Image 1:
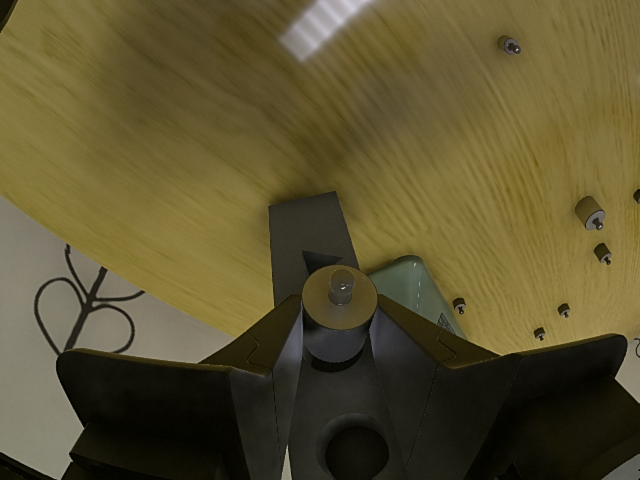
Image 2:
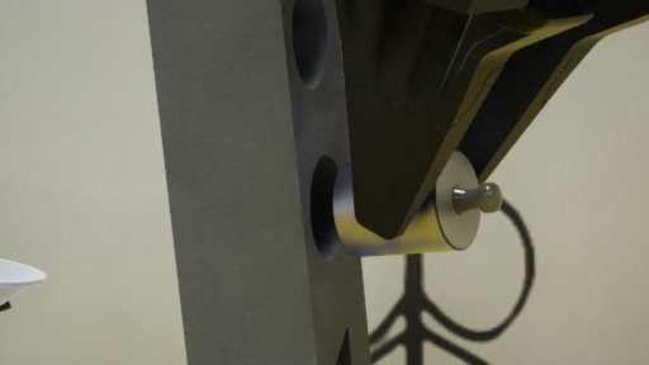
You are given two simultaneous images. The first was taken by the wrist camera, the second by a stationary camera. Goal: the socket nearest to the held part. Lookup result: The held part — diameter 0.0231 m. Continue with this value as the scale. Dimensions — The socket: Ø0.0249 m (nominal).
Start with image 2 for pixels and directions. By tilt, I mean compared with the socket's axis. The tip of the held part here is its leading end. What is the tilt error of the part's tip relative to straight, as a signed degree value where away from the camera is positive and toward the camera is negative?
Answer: +11.4°
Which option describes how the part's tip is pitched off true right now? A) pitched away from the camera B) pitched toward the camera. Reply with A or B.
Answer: A
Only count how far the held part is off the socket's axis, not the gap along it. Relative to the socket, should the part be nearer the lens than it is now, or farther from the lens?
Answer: Farther
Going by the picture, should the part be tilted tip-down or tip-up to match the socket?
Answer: tip-up
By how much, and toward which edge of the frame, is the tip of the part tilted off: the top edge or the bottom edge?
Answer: 2.9° toward the bottom edge
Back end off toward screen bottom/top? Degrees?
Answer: Toward screen top, 2.9°
